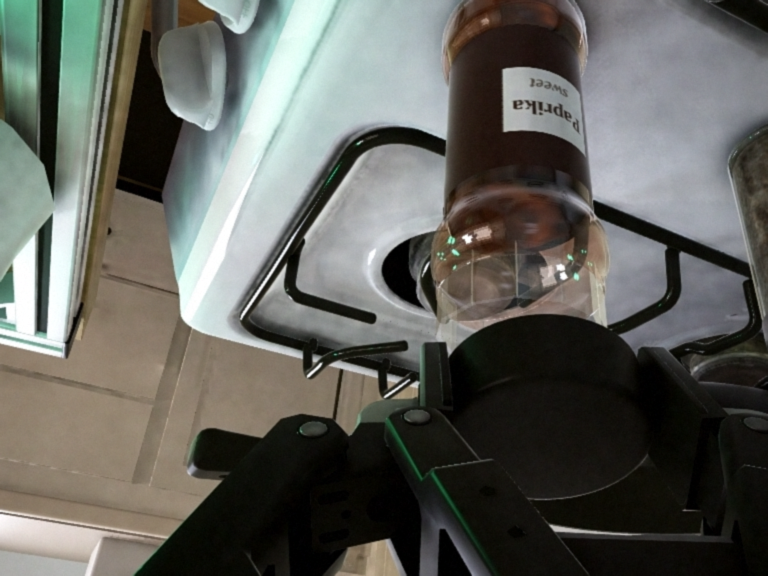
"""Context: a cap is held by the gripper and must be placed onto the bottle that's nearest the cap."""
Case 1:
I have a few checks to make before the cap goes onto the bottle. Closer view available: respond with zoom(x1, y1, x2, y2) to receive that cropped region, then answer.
zoom(300, 176, 700, 576)
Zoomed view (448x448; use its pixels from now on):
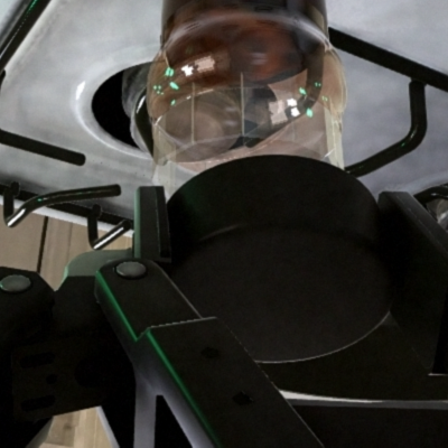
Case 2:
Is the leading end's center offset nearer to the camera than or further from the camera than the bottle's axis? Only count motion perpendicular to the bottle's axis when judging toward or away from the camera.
Further
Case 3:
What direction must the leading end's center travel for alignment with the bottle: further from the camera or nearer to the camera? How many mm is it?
4.5 mm nearer
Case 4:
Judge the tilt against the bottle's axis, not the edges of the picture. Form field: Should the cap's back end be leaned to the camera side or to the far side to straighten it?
The back end should be leaned 18.3° to the far side.
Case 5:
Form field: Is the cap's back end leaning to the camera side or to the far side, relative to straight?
The back end leans 18.3° to the camera side.
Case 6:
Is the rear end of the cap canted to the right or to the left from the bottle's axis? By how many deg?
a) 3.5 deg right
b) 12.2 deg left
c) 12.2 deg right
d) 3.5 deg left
a
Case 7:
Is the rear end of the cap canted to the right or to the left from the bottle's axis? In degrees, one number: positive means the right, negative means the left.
3.5
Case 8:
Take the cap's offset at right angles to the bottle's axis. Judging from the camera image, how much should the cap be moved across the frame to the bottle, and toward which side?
4.4 mm toward the left
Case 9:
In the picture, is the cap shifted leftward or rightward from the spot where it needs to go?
It's shifted rightward.
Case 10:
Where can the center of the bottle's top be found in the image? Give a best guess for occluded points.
(245, 180)
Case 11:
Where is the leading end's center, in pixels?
(266, 232)
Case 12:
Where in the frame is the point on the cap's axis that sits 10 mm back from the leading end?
(271, 267)
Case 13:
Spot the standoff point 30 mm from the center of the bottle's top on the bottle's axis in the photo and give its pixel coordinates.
(248, 306)
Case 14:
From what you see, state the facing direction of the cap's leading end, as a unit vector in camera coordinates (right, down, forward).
[0.08, -0.66, 0.75]
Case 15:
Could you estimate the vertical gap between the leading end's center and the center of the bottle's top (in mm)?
11.3
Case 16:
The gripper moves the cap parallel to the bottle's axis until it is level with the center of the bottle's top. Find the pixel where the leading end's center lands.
(265, 188)
